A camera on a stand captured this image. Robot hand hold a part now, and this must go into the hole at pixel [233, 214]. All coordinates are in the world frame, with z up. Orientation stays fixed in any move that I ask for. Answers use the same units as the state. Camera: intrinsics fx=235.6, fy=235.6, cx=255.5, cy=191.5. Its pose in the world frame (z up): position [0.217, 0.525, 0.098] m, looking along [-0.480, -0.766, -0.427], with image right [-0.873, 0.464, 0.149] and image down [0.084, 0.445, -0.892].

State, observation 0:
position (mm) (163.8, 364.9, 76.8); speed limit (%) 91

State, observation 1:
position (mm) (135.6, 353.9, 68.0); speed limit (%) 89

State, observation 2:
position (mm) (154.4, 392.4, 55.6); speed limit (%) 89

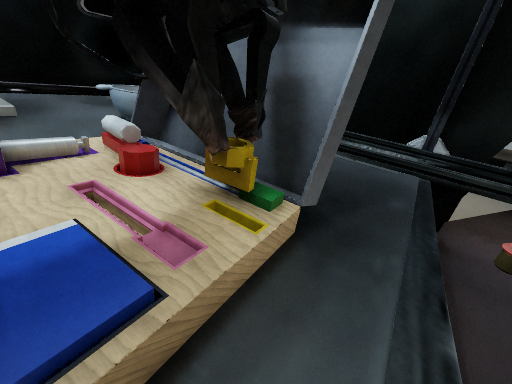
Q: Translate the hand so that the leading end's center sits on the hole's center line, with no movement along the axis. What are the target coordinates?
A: (160.1, 417.8, 55.6)
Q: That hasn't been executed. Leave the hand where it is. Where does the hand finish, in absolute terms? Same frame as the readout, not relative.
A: (154.4, 392.4, 55.6)
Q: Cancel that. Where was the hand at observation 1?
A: (135.6, 353.9, 68.0)
